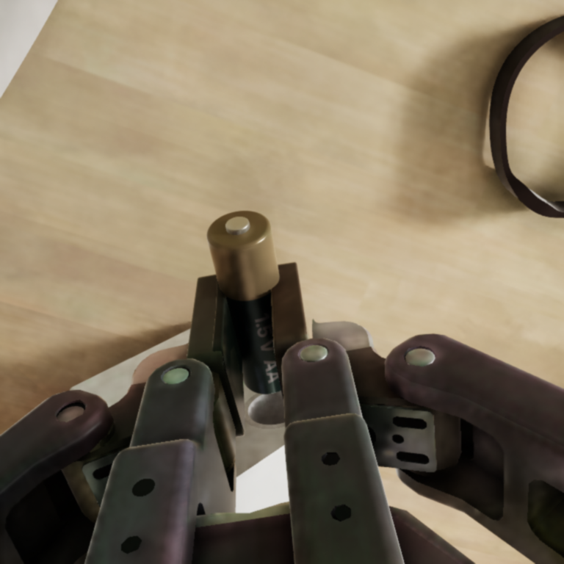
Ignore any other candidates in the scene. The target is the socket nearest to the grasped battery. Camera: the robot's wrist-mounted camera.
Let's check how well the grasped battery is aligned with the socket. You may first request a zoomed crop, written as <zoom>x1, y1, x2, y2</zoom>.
<zoom>110, 180, 420, 490</zoom>
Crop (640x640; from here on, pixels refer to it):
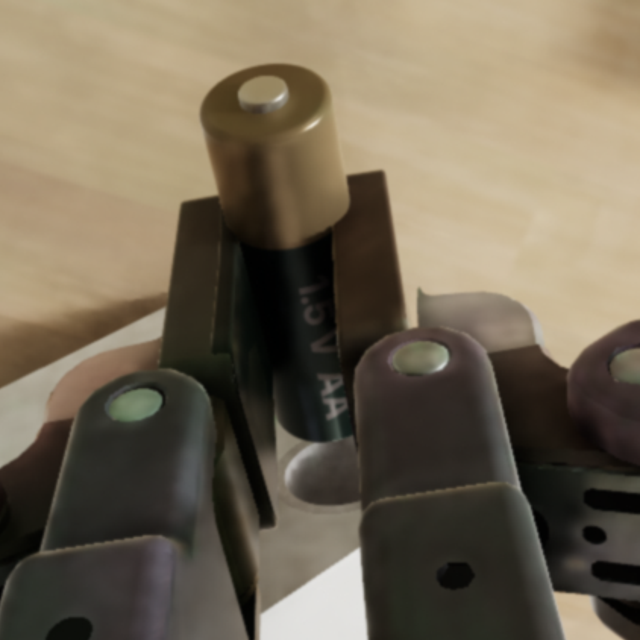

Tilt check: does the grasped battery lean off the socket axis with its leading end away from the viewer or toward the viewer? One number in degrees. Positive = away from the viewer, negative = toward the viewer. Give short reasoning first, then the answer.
If it were straight, the grasped battery would be seen about 58° from end-on
It's seen about 41° from end-on
Its rear end leans 58 - 41 = 17° toward the viewer, so its leading end points away from the viewer
=> 17
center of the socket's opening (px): [343, 467]
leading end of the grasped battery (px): [328, 404]
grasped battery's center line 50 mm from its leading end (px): [263, 91]
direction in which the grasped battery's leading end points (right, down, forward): [0.12, 0.75, 0.65]
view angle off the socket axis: 55 degrees
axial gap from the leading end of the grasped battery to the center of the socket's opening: 9.9 mm
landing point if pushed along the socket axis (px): [341, 467]
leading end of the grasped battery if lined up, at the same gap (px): [330, 405]
